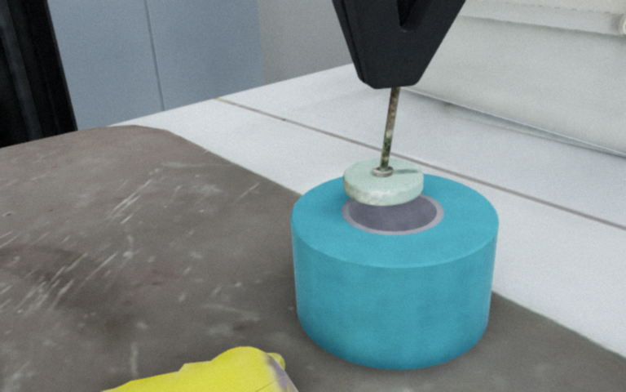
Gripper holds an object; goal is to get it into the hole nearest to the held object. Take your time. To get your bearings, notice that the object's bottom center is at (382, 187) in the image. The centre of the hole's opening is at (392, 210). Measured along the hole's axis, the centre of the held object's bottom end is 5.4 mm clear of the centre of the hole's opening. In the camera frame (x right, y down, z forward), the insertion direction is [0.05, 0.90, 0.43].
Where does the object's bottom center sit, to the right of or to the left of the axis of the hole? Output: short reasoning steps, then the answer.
Bottom at (382, 187), hole at (392, 210)
Gap along the axis ≈ 5.4 mm
Pushed straight in, it lands at (382, 204)
Its miss has a component of 9.5 px to the left
Scale that way ≈ 3.46 px/mm
Offset = 9.5 / 3.46 = 2.7 mm
Final answer: Left
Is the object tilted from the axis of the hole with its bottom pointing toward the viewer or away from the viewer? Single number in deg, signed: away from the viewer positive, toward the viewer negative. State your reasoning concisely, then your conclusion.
If it were straight, the object would be seen about 65° from end-on
It's seen about 63° from end-on
Its top leans 65 - 63 = 2° toward the viewer, so its bottom points away from the viewer
Final answer: 2
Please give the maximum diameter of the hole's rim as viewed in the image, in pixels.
88
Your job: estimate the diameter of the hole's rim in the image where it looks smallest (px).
40
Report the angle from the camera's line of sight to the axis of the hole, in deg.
63
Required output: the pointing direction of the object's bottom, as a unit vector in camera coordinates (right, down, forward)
[0.06, 0.89, 0.46]
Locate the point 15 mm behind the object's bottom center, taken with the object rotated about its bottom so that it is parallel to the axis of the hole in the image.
(383, 139)
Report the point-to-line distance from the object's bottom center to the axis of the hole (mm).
4.4
